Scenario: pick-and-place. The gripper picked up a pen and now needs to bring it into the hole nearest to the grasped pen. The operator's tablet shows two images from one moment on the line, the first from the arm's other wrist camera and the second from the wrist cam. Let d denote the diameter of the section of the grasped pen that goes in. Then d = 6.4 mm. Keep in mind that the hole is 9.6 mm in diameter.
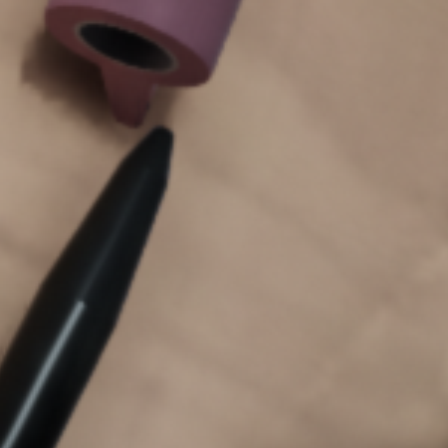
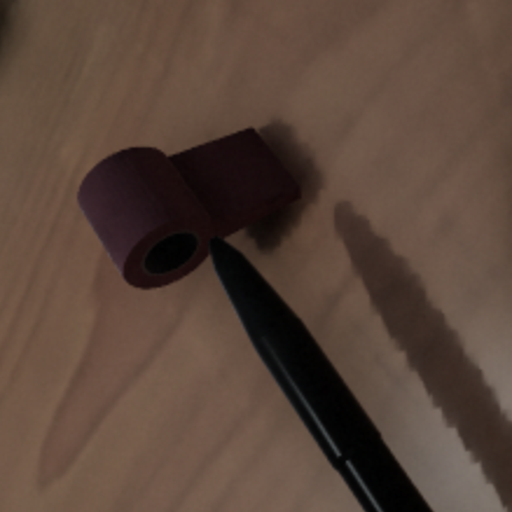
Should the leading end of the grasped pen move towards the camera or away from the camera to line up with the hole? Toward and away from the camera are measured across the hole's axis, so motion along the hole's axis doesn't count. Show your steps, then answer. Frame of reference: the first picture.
The first picture: leading end at [165, 128], hole at [125, 47]
The second picture: leading end at [212, 239], hole at [171, 253]
Let g be the gap along the axis, d the offset away from the first picture's camera, and s the offset to the right in the first picture
s ≈ 6.5 mm
In the first picture it looks 6.0 mm out along the axis: 0.95 g + 0.32 d - 0.01 s = 6.0
In the second picture it looks 6.7 mm across the axis (right is positive): 0.94 d + 0.35 s = 6.7
Solving: g = 4.8 mm, d = 4.7 mm
Answer: towards
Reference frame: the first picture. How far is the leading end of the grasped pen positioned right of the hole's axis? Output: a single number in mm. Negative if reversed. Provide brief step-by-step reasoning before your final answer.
Leading end at [165, 128], hole at [125, 47]
Gap along the axis ≈ 4.8 mm
Pushed straight in, it lands at [182, 85]
Its miss has a component of 67.4 px right
Scale that way ≈ 10.36 px/mm
Offset = 67.4 / 10.36 = 6.5 mm
Answer: 6.5
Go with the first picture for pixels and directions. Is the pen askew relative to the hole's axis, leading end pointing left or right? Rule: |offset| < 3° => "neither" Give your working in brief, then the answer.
Leading end at [165, 128]
30 mm back along its center line: [31, 401]
If it were straight, that would be at [53, 411]
The difference has a component of 24.4 px left
At about 10.76 px/mm, that's 24.4 / 10.76 = 2.3 mm
Its tail end leans asin(2.3 / 30) = 4° that way, so its leading end points right
Answer: right
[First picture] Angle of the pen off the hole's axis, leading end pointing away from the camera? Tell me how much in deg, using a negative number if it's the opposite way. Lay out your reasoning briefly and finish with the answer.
If it were straight, the pen would be seen about 73° from end-on
It's seen about 75° from end-on
Its tail end leans 75 - 73 = 2° away from the camera, so its leading end points towards the camera
Answer: -2
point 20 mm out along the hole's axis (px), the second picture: [231, 343]
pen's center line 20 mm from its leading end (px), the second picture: [279, 335]
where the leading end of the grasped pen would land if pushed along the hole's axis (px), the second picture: [198, 218]
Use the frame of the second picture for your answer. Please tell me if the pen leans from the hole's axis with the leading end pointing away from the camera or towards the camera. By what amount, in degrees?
5° towards
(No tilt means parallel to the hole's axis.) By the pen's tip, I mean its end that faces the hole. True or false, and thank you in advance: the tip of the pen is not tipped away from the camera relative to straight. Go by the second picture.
True
